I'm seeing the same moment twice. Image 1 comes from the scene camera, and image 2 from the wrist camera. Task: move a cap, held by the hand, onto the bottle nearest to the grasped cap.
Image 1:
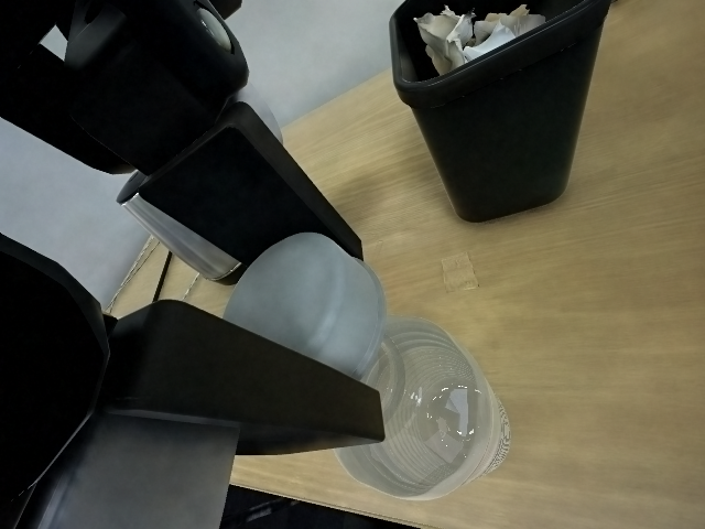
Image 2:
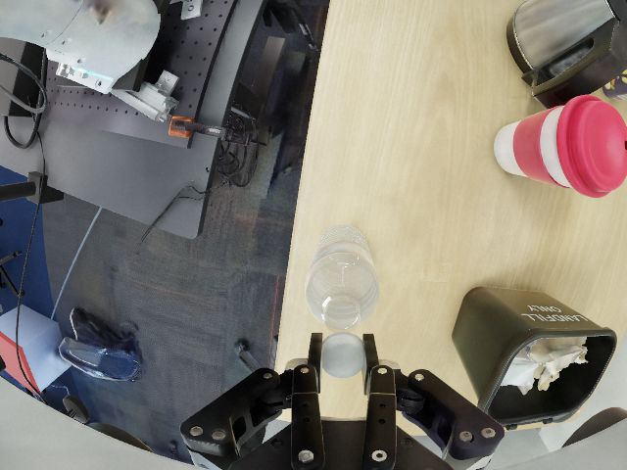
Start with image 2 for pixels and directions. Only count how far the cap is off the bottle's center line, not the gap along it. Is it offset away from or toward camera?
Away
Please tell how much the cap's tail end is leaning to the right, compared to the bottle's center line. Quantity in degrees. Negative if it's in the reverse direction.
0.8
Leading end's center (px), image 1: [318, 323]
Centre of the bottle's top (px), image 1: [348, 373]
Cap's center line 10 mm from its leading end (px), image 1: [282, 303]
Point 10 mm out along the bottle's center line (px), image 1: [329, 365]
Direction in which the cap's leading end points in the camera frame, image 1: [0.53, 0.49, 0.69]
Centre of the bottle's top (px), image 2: [342, 314]
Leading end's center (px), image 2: [342, 351]
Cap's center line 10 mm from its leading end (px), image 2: [342, 359]
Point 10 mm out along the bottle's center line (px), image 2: [341, 321]
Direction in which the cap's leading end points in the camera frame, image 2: [0.08, -0.16, 0.98]
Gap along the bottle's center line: 31.0 mm
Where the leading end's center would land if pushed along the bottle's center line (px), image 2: [342, 327]
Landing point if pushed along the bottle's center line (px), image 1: [382, 362]
